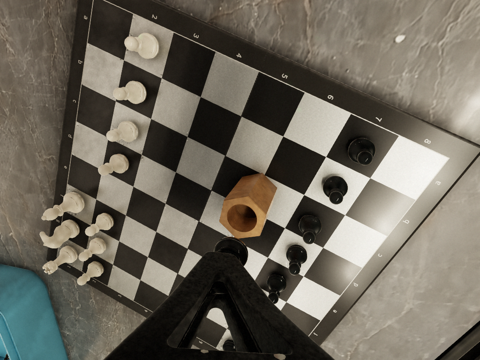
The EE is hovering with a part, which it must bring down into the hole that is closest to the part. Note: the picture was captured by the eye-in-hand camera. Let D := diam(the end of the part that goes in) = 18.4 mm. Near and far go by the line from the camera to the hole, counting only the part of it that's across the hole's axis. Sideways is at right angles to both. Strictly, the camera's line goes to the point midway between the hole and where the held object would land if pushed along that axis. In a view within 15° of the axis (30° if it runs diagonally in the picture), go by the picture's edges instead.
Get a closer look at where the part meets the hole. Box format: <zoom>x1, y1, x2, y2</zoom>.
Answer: <zoom>160, 190, 310, 340</zoom>
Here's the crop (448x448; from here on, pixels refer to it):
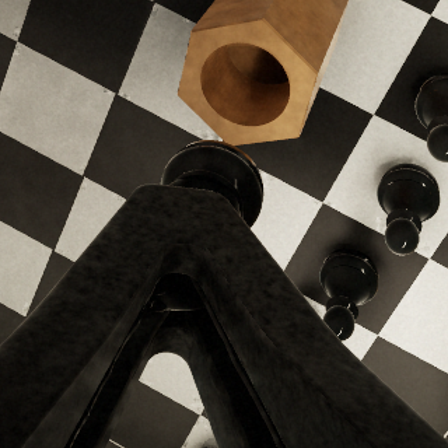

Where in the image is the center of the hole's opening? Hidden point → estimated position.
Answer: (244, 85)

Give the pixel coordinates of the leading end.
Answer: (217, 180)

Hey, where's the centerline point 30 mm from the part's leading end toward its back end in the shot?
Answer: (160, 295)

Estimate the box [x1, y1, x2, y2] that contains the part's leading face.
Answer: [170, 136, 265, 221]

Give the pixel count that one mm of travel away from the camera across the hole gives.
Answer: 4.2

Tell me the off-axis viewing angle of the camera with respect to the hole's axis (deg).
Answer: 31.7°

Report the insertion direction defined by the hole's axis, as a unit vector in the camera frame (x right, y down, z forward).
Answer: [0.27, -0.34, 0.90]

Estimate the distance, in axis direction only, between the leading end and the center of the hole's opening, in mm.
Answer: 25.6 mm

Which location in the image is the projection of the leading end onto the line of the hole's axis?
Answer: (207, 151)

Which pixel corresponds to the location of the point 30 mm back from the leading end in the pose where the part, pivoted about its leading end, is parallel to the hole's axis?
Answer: (158, 293)

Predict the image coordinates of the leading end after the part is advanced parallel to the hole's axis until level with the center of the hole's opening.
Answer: (253, 110)

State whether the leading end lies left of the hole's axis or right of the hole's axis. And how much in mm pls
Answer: right, 4.1 mm

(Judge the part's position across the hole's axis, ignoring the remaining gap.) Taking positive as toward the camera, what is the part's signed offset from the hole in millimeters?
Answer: -4.4 mm

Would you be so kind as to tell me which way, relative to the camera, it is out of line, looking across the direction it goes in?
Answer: Away from the camera

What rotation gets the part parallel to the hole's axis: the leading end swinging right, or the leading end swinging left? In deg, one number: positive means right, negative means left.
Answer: 0.7
